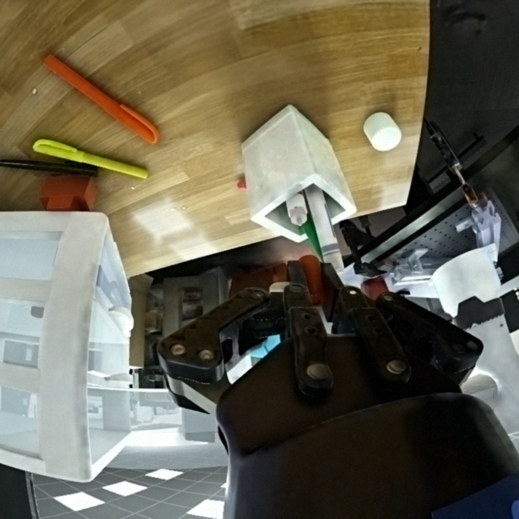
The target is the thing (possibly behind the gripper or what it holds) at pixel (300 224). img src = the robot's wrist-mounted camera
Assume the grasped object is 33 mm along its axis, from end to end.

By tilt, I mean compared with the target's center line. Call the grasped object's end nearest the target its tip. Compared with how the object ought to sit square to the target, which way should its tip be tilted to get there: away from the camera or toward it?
Toward it

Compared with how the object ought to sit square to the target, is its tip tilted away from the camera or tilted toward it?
Away from the camera

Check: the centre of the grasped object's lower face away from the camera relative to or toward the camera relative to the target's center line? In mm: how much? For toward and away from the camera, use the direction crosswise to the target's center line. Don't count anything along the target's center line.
toward, 0.3 mm

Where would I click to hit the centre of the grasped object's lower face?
[308, 264]

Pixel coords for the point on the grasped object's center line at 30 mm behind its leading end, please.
[313, 296]

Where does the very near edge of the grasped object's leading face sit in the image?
[306, 254]

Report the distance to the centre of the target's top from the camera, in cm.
19.4 cm

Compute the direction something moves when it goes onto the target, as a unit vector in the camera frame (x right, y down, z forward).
[-0.11, -0.88, 0.46]

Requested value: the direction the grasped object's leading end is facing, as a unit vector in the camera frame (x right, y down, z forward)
[0.03, -0.62, 0.78]

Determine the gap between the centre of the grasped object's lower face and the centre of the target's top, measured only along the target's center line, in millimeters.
31.6 mm

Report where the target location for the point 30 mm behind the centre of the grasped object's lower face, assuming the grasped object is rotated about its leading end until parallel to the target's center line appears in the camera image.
[316, 307]

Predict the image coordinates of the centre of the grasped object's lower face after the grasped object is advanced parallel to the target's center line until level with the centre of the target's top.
[299, 224]
